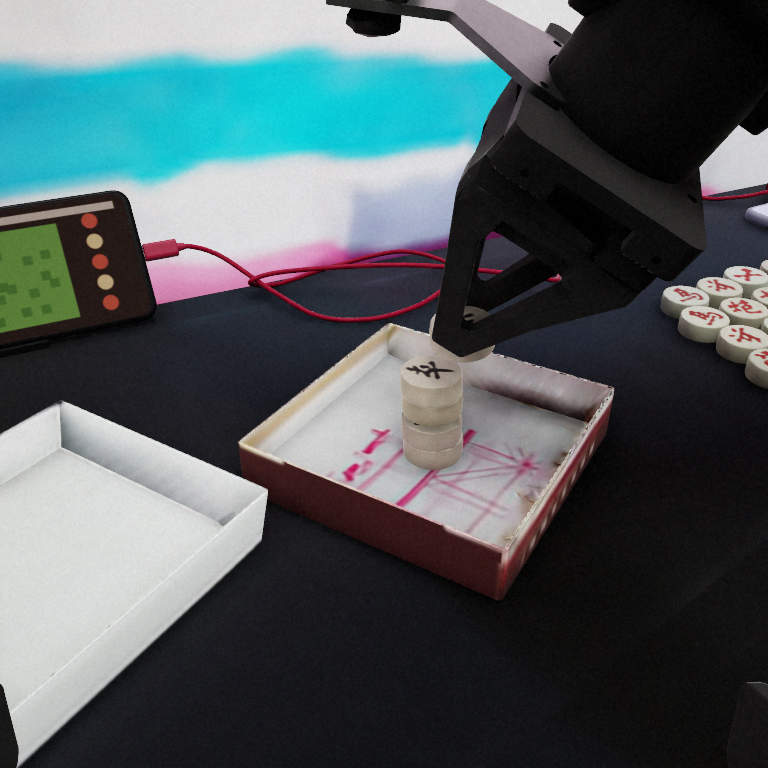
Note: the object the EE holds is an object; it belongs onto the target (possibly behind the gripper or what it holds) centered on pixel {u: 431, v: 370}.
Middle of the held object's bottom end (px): (462, 344)
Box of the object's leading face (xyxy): [429, 325, 495, 363]
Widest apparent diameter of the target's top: 63 px
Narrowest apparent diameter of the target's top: 33 px
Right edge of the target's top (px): (463, 371)
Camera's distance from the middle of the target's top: 33.8 cm
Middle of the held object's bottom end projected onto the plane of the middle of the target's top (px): (460, 375)

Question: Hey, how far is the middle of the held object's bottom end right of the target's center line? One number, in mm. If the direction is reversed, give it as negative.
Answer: 12

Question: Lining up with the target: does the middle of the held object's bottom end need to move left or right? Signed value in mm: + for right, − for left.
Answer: -12

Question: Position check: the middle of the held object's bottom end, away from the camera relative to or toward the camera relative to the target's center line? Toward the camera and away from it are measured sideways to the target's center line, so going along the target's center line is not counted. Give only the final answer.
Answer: Toward

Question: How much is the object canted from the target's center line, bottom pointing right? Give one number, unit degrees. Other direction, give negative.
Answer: 2

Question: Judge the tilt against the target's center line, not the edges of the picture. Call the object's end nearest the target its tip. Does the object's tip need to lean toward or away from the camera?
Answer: It needs to lean toward the camera.

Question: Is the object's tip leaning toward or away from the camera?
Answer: It's leaning away from the camera.
